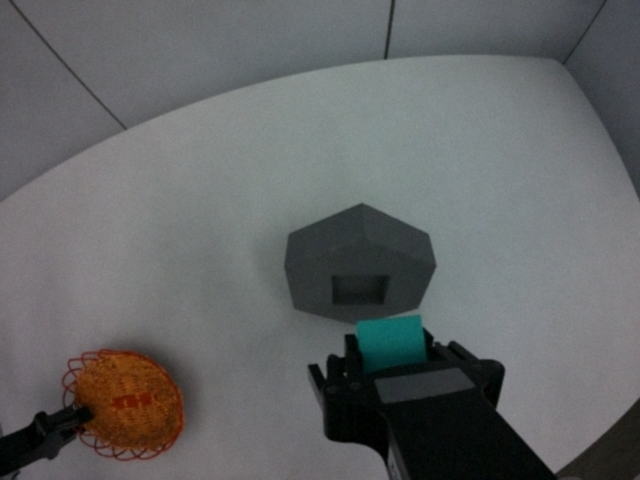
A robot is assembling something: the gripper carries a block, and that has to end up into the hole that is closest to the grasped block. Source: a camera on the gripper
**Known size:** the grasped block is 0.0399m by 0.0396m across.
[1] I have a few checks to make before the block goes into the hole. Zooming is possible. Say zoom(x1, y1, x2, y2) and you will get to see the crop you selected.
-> zoom(310, 200, 510, 400)
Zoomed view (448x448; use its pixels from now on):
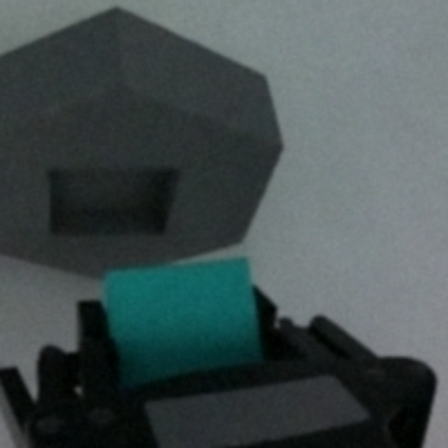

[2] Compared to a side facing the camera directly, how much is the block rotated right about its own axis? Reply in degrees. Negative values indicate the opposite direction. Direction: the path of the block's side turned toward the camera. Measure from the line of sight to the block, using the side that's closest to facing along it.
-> 8

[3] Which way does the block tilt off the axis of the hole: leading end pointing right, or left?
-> left

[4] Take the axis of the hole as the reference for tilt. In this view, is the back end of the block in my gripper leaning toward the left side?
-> No

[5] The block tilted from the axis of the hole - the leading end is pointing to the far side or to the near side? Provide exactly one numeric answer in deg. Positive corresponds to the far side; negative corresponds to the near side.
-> -13

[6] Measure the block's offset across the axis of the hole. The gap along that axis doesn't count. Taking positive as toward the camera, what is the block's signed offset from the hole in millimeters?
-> +5 mm
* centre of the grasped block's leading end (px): [169, 279]
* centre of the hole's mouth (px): [110, 204]
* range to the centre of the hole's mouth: 22.4 cm
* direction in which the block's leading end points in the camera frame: [-0.04, -0.88, 0.48]
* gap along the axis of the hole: 31 mm
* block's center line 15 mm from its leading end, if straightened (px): [172, 325]
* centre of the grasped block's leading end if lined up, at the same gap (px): [113, 289]
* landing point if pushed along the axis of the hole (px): [162, 193]
